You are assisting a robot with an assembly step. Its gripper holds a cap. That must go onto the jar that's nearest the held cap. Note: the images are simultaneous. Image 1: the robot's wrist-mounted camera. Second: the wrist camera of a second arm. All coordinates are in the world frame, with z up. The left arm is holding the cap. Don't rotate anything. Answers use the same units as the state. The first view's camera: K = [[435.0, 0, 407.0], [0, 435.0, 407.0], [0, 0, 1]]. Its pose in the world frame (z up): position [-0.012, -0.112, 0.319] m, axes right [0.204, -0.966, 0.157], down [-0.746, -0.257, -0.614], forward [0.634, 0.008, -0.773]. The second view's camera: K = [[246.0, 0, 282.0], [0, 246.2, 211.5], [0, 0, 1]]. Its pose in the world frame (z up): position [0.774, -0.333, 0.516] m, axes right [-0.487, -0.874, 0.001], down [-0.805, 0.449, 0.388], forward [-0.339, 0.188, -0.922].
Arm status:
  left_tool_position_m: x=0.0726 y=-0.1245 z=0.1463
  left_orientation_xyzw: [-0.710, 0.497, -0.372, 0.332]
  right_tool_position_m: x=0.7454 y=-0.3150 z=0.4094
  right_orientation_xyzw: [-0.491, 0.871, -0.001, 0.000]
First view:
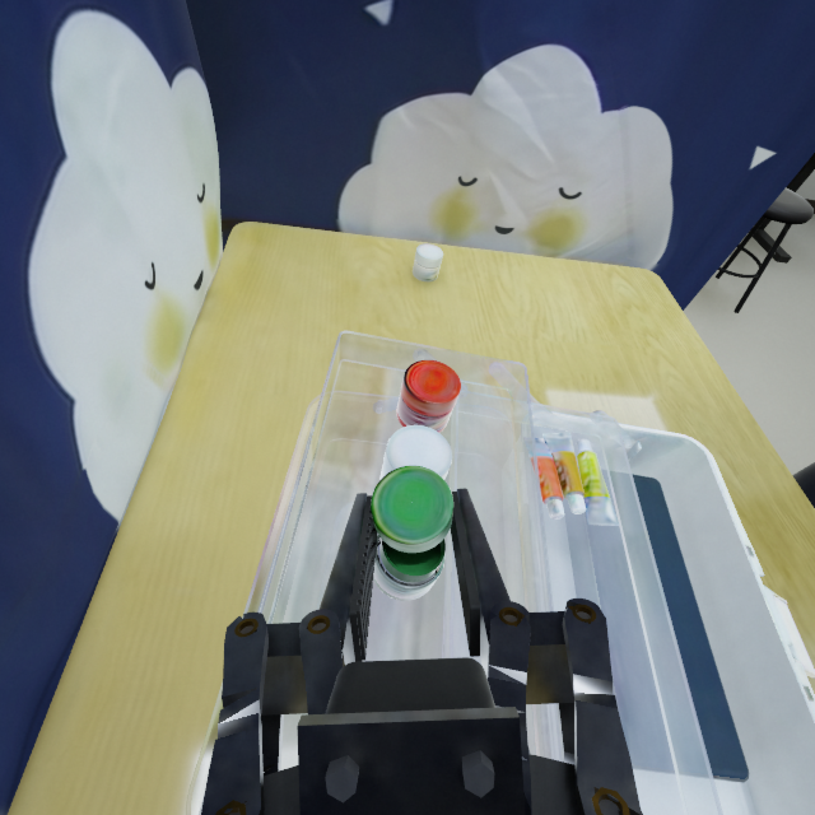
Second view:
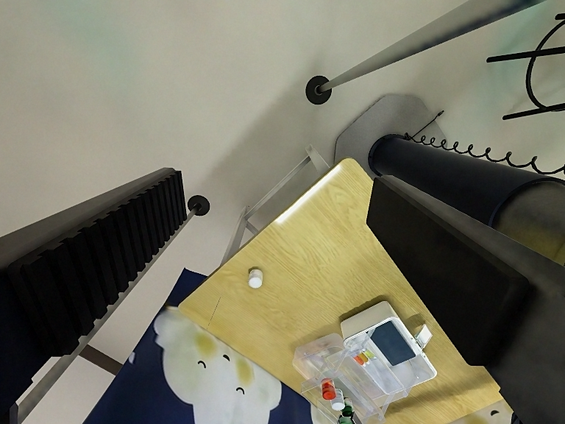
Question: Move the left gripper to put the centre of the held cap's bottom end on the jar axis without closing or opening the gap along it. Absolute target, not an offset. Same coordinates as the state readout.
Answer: x=0.0656 y=-0.1288 z=0.1463
